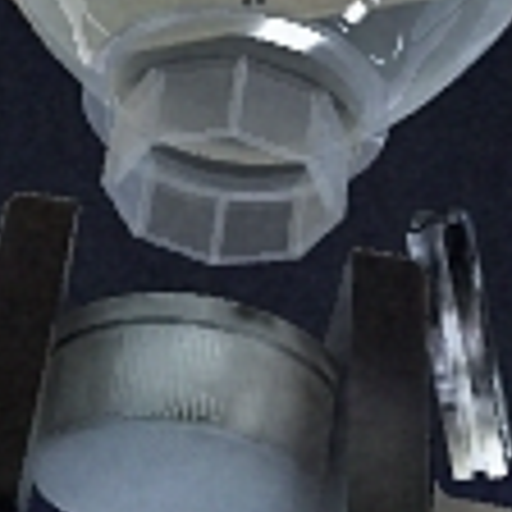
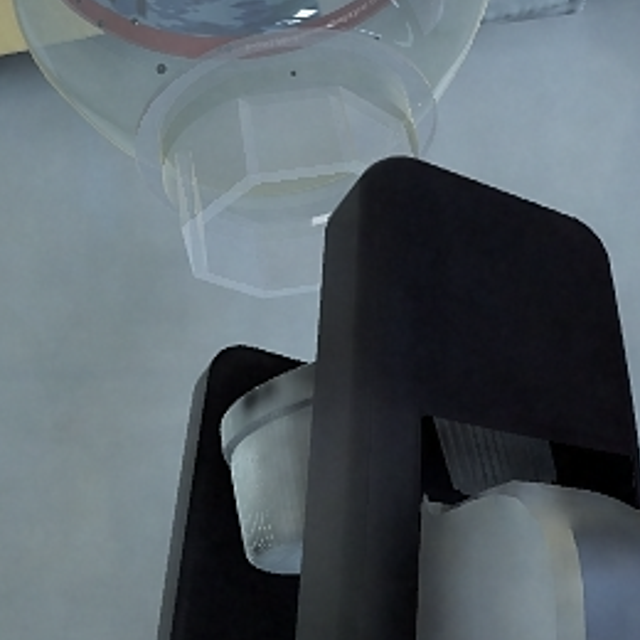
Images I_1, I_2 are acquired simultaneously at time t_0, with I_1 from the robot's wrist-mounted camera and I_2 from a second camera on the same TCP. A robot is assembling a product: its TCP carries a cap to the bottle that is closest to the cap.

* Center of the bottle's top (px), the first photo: (222, 200)
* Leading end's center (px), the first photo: (192, 373)
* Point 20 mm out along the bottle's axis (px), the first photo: (197, 381)
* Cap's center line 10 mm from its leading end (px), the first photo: (178, 469)
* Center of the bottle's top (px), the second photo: (305, 237)
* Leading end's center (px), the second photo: (387, 405)
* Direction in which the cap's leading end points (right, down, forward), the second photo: [-0.17, -0.78, 0.60]
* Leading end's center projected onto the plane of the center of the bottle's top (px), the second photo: (351, 244)
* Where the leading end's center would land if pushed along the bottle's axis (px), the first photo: (212, 228)

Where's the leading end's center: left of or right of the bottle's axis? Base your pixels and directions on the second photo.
Right

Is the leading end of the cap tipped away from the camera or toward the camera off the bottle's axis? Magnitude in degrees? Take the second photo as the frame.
0 degrees

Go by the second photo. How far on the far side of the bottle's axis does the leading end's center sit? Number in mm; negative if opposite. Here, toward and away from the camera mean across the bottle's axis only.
3.0

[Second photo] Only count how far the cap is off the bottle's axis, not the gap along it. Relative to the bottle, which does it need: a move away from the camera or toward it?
toward

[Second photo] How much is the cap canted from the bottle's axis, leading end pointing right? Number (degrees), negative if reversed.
0

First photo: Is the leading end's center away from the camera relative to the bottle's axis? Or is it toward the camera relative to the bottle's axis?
Away

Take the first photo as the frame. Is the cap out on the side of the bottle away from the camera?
Yes

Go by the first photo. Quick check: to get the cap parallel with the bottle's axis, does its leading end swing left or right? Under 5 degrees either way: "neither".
neither
